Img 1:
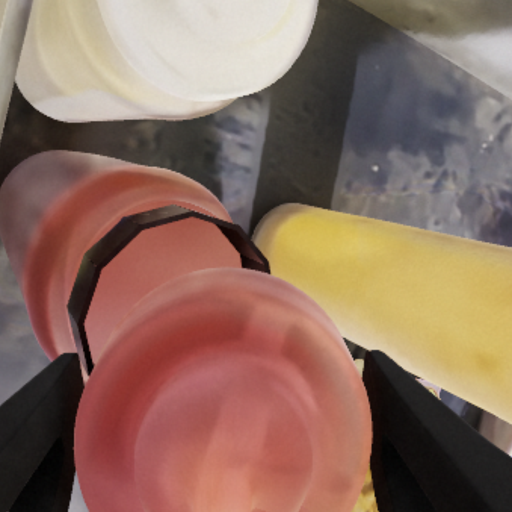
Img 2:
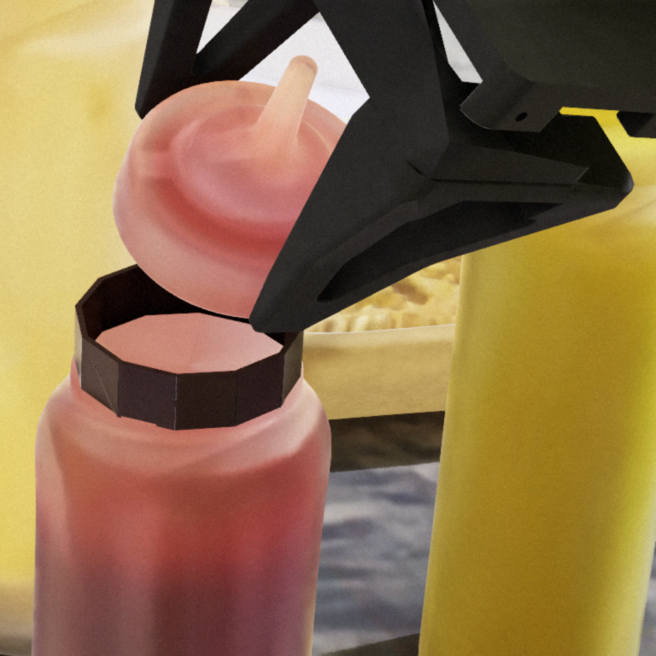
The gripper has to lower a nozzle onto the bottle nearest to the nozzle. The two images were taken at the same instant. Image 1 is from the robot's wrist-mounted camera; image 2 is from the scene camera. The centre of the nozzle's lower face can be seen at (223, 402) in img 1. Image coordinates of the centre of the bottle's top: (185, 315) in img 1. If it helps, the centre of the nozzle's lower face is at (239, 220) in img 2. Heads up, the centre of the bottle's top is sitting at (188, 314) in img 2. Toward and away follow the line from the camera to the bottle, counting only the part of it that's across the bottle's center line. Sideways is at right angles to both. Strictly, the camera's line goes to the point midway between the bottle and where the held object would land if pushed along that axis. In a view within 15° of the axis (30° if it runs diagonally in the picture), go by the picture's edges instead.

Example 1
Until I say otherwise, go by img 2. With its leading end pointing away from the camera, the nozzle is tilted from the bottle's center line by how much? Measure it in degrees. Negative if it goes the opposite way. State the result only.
23
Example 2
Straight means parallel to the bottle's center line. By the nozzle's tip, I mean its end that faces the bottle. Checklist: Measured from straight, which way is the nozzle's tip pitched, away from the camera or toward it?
The tip is pitched 23° away from the camera.
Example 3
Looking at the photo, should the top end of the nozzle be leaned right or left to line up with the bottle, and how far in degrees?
Left, 12°
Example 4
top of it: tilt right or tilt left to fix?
left
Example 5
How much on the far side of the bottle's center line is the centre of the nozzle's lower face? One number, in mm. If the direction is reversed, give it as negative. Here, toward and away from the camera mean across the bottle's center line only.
5.4
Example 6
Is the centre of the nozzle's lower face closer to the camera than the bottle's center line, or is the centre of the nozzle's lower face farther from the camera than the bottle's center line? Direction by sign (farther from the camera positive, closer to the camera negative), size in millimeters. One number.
5.4
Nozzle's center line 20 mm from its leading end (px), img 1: (222, 461)
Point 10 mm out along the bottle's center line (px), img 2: (190, 275)
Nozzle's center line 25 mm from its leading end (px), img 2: (269, 150)
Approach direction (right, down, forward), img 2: [-0.07, 0.85, 0.52]
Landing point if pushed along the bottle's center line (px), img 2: (234, 304)
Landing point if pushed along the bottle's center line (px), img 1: (184, 362)
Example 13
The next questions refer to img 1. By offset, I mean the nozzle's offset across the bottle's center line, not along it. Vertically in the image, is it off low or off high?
Low
